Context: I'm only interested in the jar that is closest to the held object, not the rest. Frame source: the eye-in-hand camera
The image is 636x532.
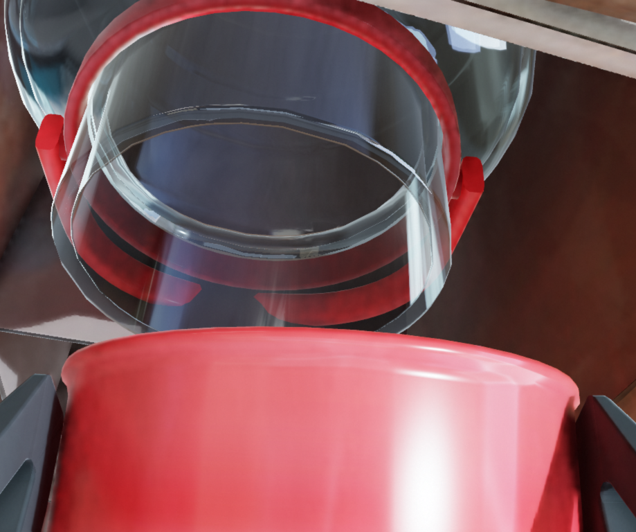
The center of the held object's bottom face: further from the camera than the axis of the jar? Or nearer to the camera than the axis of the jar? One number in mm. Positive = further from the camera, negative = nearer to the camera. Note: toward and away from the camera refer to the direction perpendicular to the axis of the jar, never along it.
3
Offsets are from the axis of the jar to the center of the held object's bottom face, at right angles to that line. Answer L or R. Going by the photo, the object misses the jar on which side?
R
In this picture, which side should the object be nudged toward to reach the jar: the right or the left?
It should be nudged toward the left.
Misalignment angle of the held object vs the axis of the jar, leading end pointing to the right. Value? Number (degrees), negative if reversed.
0
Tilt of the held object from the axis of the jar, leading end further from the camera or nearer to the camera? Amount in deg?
Nearer, 18 degrees
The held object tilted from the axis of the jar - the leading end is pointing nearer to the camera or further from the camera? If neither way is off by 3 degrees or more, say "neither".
Nearer
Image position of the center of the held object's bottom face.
(316, 392)
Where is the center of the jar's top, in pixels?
(252, 267)
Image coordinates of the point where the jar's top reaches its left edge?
(54, 253)
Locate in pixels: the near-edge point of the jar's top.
(252, 110)
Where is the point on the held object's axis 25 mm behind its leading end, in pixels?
(311, 509)
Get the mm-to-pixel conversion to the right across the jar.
4.0
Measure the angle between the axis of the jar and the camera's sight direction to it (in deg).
52 degrees
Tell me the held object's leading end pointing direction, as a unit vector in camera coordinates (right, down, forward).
[0.05, -0.94, 0.35]
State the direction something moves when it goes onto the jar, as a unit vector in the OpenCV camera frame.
[0.05, -0.78, 0.62]
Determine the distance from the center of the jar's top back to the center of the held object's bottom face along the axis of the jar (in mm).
32 mm
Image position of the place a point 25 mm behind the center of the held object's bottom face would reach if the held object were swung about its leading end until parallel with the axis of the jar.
(313, 502)
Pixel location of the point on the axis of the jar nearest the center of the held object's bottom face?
(239, 380)
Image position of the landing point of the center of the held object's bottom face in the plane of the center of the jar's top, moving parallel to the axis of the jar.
(320, 280)
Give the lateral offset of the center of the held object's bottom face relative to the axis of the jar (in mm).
18 mm
